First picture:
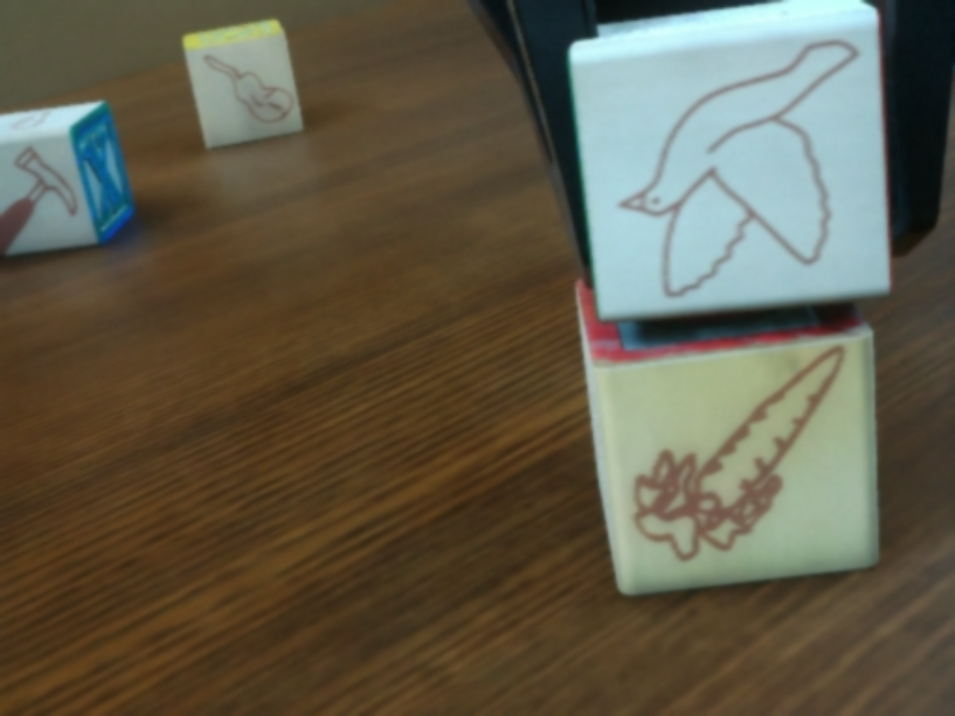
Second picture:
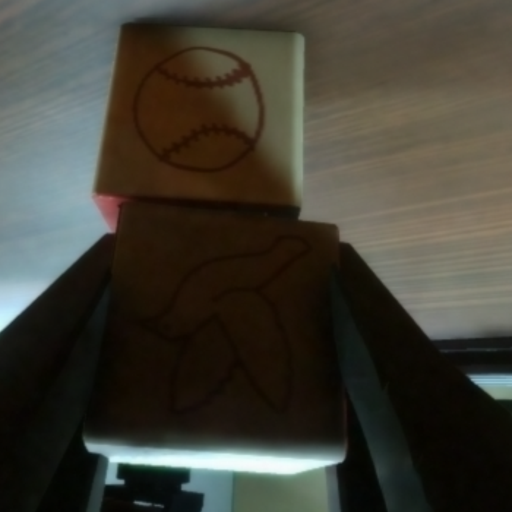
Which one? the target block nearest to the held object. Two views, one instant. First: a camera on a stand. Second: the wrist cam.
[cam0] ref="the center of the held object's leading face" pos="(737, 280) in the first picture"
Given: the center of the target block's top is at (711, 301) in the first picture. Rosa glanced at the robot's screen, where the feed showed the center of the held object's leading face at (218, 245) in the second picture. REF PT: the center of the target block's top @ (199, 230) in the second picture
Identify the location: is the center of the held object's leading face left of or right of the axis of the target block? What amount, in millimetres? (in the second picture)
Right, 3.2 mm
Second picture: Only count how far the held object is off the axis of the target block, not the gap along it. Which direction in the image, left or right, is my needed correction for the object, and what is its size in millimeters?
Left, 3.2 mm
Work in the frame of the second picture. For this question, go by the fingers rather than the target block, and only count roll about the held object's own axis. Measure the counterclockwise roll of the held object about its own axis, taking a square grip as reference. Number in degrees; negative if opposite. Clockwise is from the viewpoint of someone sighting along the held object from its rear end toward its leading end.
-7
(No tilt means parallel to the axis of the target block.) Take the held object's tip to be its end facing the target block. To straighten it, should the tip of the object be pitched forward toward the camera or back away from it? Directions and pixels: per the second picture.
The tip should be pitched forward toward the camera.
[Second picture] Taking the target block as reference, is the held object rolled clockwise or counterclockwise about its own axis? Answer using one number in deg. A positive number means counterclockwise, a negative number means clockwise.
-8
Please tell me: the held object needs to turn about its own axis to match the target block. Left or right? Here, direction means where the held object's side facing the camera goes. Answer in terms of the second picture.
Left
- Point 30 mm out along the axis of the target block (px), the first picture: (691, 41)
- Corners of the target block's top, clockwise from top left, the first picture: (572, 275), (812, 243), (878, 332), (591, 369)
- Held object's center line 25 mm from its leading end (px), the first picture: (720, 60)
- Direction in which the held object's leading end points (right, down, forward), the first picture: [0.13, 0.95, 0.29]
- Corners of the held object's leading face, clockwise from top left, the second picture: (120, 195), (340, 219), (293, 283), (120, 266)
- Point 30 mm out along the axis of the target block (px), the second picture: (181, 446)
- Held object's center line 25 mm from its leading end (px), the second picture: (206, 422)
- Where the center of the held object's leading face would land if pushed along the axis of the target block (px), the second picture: (219, 231)
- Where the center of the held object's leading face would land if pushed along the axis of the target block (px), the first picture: (738, 297)
